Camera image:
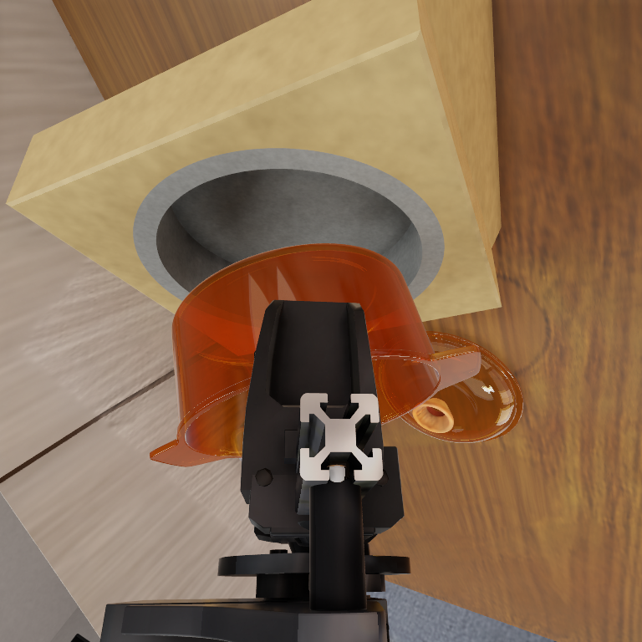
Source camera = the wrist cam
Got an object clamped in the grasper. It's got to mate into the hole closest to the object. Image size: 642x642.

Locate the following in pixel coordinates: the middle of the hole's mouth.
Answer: (290, 264)
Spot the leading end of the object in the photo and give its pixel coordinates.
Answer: (290, 310)
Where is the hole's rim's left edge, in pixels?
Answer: (159, 256)
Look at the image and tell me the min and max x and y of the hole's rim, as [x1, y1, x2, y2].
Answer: [156, 169, 422, 323]
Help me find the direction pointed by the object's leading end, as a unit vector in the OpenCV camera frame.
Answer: [-0.24, -0.87, 0.44]
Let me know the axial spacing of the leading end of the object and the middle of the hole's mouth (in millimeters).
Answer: 11.2 mm
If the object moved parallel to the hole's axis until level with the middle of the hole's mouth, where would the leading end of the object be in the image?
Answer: (291, 283)
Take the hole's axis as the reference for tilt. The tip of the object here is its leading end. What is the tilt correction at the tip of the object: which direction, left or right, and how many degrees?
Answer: Right, 15°
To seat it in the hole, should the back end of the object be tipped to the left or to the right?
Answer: left
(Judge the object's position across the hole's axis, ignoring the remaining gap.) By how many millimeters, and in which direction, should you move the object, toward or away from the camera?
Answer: 12.2 mm toward the camera
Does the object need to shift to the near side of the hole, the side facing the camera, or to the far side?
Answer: near
